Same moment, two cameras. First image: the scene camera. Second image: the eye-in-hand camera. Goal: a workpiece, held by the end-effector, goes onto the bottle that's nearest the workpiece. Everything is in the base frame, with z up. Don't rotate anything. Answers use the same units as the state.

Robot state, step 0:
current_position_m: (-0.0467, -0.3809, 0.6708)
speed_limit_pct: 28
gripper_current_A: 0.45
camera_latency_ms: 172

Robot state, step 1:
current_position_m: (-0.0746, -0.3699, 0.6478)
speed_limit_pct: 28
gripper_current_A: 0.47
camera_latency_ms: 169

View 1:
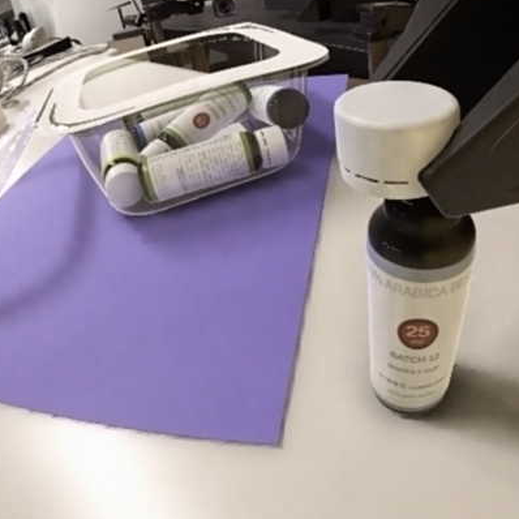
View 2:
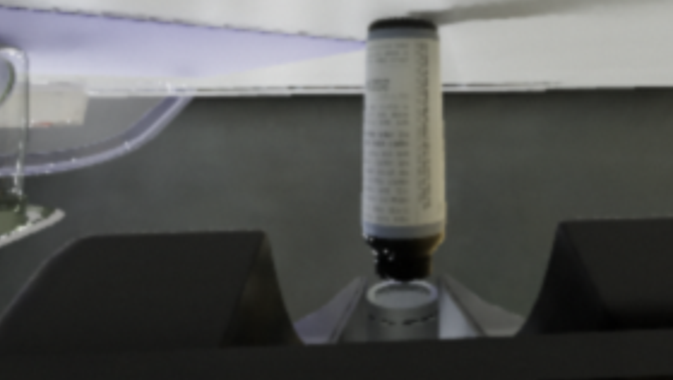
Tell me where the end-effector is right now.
(-0.0746, -0.3699, 0.6478)

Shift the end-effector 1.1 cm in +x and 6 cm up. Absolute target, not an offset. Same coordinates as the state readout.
(-0.0636, -0.3699, 0.7078)

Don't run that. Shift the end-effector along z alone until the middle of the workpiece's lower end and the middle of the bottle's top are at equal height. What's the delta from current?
(0.0000, 0.0000, -0.0070)

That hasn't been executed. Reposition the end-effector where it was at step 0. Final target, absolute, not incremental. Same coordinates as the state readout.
(-0.0467, -0.3809, 0.6708)

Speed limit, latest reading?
28%
